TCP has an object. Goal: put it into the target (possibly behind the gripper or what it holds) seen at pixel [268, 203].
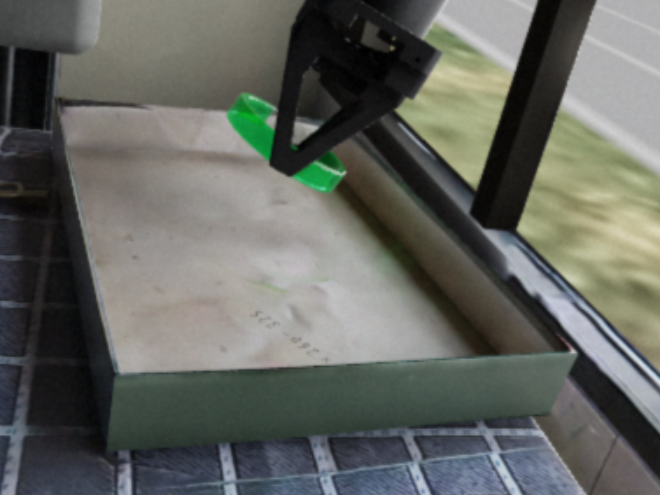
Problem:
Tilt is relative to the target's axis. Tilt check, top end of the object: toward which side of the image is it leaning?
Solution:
Right

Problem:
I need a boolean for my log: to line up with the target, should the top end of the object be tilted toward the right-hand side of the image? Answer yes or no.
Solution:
no

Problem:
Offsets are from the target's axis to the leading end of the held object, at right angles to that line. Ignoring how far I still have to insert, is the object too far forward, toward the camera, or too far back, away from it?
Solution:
It's too far back.

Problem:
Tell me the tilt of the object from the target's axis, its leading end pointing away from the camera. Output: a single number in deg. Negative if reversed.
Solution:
-7

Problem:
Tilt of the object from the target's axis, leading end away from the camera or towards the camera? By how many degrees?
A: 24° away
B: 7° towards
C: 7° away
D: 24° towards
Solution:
B

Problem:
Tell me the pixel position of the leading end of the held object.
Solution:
(279, 152)

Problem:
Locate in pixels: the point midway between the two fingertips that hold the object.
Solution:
(279, 169)

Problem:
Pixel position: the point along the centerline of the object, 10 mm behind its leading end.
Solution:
(289, 139)

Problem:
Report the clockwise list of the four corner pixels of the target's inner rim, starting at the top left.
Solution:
(56, 99), (338, 121), (570, 352), (119, 377)

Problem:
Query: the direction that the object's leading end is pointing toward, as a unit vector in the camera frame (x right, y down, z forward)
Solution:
[-0.60, 0.76, 0.23]

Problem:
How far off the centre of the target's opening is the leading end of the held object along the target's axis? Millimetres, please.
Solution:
18 mm

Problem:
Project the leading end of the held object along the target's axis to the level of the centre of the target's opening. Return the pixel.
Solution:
(273, 178)

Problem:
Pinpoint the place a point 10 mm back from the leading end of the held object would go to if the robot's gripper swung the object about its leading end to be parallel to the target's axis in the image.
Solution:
(282, 136)
